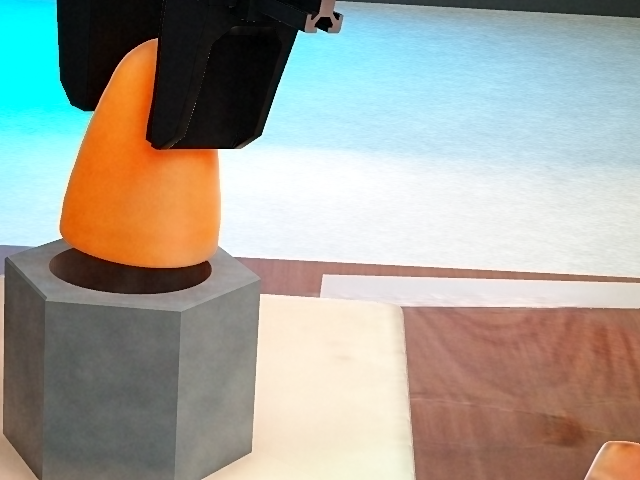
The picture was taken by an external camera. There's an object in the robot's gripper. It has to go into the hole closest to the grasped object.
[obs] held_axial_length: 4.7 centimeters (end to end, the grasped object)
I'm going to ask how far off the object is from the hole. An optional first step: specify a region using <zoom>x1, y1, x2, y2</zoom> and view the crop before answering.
<zoom>0, 80, 300, 380</zoom>
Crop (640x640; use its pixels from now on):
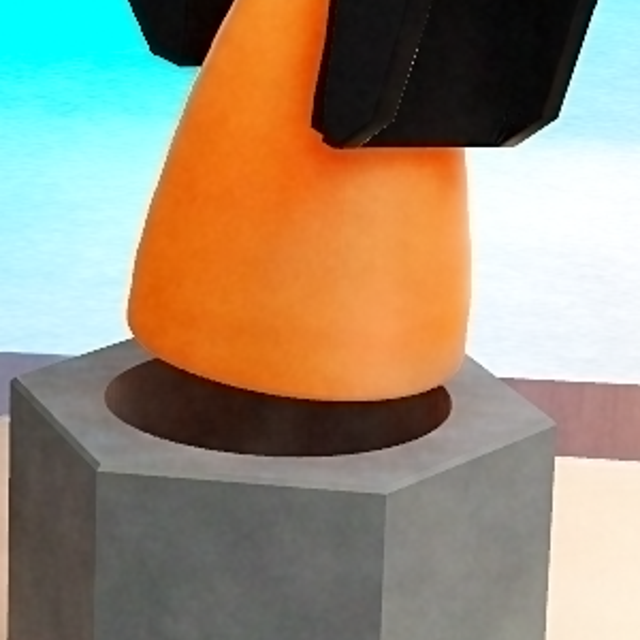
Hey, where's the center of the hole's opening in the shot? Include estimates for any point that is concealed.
(282, 397)
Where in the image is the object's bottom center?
(298, 340)
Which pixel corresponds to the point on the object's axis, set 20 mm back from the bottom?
(321, 162)
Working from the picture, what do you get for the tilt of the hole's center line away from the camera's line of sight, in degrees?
71°
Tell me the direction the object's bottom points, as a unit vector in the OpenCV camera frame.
[-0.15, 0.93, 0.33]
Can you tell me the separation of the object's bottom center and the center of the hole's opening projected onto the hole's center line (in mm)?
6.6 mm
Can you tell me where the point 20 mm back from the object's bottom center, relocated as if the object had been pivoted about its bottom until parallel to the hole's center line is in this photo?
(303, 158)
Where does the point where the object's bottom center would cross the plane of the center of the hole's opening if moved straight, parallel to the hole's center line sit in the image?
(296, 399)
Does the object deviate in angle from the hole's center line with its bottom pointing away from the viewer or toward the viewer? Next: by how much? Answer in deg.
away, 2°
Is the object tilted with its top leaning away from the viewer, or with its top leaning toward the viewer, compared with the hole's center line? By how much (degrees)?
toward, 2°
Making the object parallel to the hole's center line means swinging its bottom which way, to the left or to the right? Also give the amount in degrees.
right, 5°
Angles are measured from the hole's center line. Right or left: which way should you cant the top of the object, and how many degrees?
Left, 5 degrees
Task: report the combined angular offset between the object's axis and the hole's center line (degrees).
6°
